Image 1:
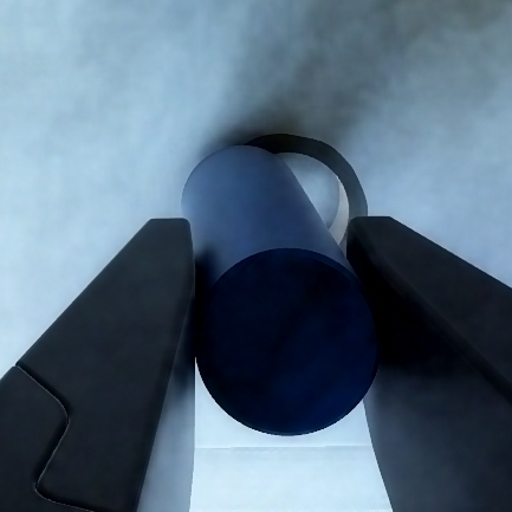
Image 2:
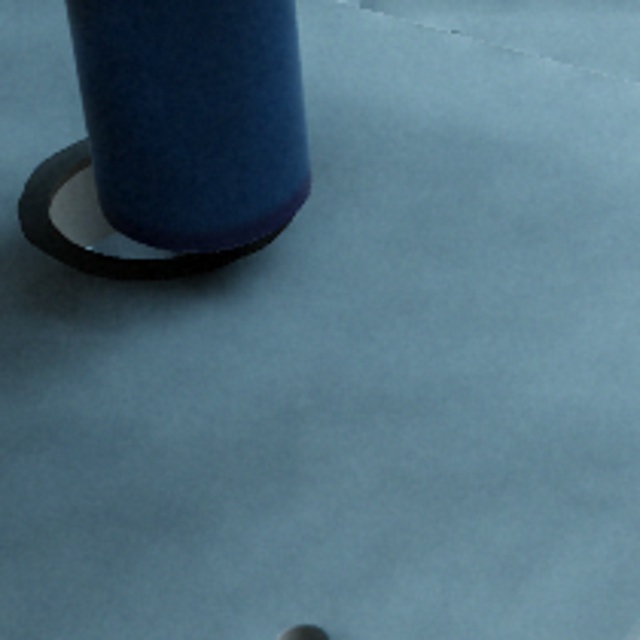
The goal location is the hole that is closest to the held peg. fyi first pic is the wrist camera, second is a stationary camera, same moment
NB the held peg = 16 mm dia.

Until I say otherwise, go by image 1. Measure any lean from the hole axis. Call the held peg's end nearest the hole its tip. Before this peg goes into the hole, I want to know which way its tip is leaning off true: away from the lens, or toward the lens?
Away from the lens
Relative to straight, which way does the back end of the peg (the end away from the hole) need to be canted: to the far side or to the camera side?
Far side
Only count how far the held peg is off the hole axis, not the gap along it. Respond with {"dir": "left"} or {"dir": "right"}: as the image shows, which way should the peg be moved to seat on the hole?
{"dir": "right"}
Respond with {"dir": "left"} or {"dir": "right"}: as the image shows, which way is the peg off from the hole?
{"dir": "left"}
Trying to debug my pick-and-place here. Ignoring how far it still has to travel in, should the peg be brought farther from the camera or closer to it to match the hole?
Farther
